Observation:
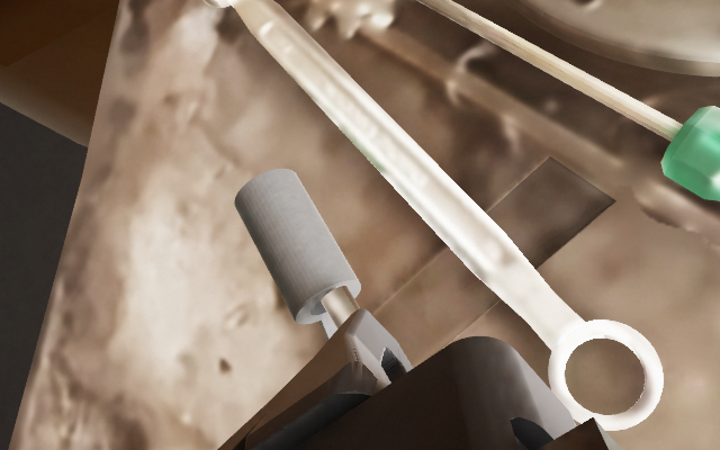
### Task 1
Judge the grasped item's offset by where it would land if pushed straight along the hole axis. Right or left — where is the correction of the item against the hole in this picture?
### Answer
Left
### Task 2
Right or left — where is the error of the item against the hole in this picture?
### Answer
Right
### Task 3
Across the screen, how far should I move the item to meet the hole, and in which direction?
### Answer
2 mm to the left
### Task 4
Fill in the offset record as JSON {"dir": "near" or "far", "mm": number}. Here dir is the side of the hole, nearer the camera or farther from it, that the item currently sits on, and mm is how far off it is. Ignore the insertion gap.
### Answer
{"dir": "near", "mm": 13}
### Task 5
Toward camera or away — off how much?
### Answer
13 mm toward the camera.
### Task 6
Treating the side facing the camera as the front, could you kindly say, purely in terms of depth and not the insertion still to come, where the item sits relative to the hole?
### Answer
In front of it
